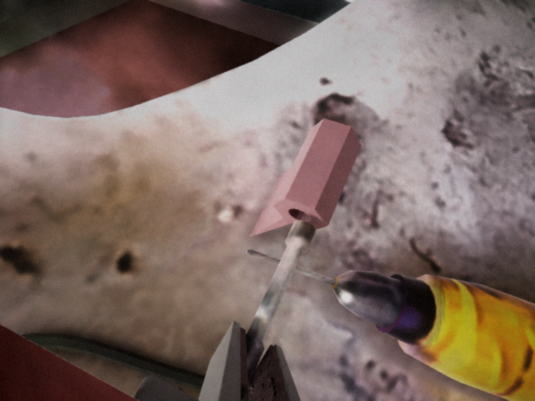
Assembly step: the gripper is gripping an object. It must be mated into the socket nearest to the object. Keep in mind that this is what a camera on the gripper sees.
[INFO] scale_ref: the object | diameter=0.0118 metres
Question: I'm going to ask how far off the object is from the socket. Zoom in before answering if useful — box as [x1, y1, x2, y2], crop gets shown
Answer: [260, 200, 380, 320]
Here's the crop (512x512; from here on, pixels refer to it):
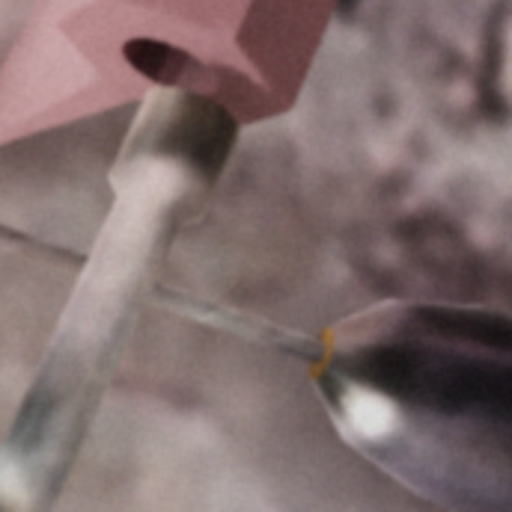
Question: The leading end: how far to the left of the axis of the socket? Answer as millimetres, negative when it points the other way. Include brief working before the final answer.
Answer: Leading end at (193, 114), socket at (169, 67)
Gap along the axis ≈ 5.7 mm
Pushed straight in, it lands at (211, 73)
Its miss has a component of 40.3 px to the right
Scale that way ≈ 8.36 px/mm
Offset = 40.3 / 8.36 = 4.8 mm
Answer: -4.8
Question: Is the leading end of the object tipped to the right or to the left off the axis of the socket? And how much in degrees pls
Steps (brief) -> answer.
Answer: Leading end at (193, 114)
30 mm back along its center line: (89, 341)
If it were straight, that would be at (90, 342)
The difference has a component of 1.8 px to the left
At about 9.12 px/mm, that's 1.8 / 9.12 = 0.2 mm
Its tail end leans asin(0.2 / 30) = 0° that way
Answer: 0°
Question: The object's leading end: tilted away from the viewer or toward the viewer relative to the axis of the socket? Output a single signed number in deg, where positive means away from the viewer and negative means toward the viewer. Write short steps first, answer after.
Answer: Leading end at (193, 114)
30 mm back along its center line: (89, 341)
If it were straight, that would be at (90, 342)
The difference has a component of 0.8 px toward the viewer
At about 2.18 px/mm, that's 0.8 / 2.18 = 0.4 mm
Its tail end leans asin(0.4 / 30) = 1° that way, so its leading end points away from the viewer
Answer: 1
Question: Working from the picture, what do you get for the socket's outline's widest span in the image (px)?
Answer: 103 px
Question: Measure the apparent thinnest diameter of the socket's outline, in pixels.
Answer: 41 px
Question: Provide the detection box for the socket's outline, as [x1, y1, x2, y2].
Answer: [121, 38, 218, 95]
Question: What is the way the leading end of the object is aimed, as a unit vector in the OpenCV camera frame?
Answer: [0.42, -0.81, 0.41]
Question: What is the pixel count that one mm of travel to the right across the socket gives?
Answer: 8.3
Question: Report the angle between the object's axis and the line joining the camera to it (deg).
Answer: 67°
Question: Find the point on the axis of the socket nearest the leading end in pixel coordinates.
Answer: (151, 106)
